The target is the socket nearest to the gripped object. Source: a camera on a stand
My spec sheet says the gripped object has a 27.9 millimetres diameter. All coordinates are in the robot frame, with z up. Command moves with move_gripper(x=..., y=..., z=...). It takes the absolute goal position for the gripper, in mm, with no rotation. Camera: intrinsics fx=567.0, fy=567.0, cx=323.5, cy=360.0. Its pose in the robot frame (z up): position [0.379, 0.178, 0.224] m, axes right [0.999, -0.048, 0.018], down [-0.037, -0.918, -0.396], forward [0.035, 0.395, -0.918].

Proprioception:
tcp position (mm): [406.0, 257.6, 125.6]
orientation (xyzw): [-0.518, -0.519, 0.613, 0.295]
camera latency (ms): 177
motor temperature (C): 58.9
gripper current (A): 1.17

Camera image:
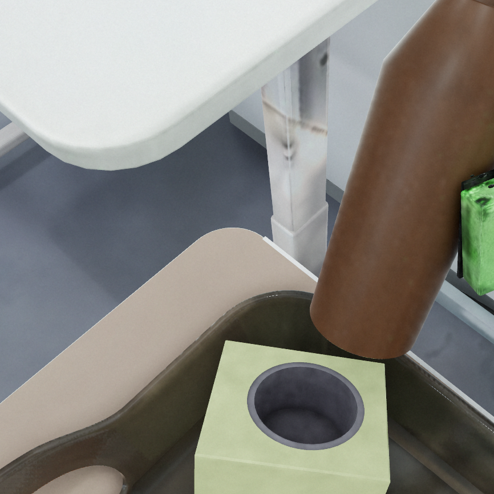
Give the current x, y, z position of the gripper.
[406.0, 257.6, 125.6]
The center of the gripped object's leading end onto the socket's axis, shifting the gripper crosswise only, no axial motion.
move_gripper(x=396.8, y=262.8, z=124.9)
